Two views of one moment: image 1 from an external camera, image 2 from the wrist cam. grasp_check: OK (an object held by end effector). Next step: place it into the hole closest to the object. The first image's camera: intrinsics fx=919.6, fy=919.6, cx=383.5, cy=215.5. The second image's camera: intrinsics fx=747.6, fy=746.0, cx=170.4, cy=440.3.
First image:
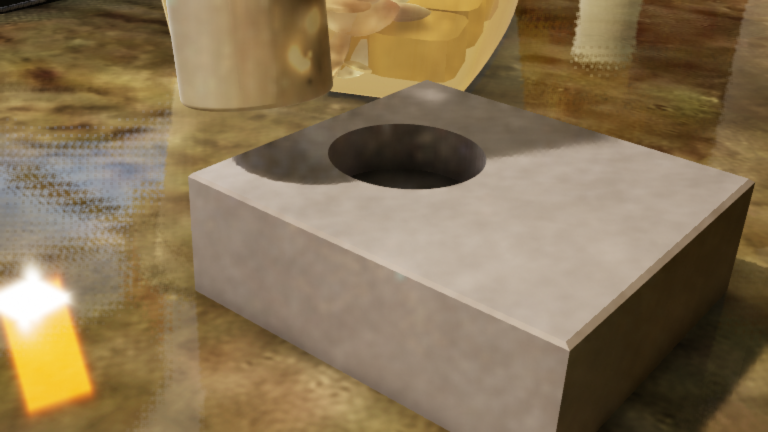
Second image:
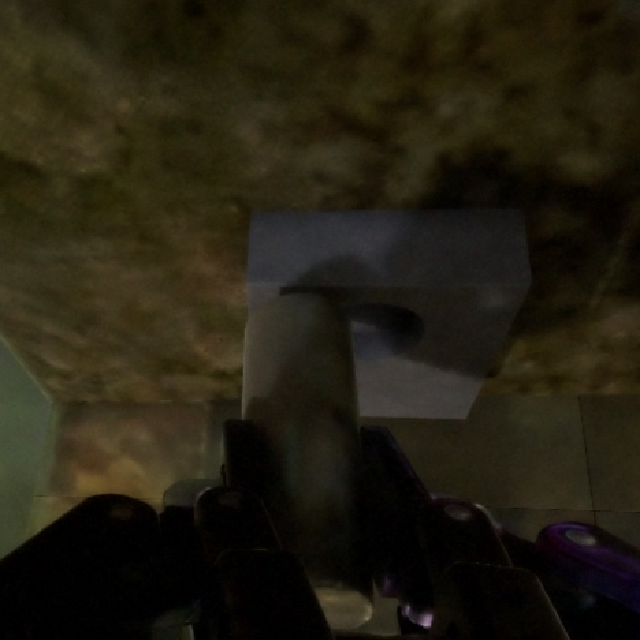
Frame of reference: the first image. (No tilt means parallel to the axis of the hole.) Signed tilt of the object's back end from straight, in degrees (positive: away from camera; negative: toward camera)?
+9°
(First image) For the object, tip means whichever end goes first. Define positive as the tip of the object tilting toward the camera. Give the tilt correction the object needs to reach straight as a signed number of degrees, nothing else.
-9
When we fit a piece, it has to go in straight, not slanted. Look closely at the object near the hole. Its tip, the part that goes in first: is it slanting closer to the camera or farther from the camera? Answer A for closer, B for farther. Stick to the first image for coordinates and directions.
A
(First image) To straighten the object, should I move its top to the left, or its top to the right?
Top to the right
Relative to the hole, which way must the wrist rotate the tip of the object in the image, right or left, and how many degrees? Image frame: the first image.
Left, 6 degrees
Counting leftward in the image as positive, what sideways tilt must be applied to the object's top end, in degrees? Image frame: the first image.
-6°
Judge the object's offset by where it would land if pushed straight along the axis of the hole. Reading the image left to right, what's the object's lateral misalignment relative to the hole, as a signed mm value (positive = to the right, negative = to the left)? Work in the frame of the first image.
-28.0 mm
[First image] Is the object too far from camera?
No
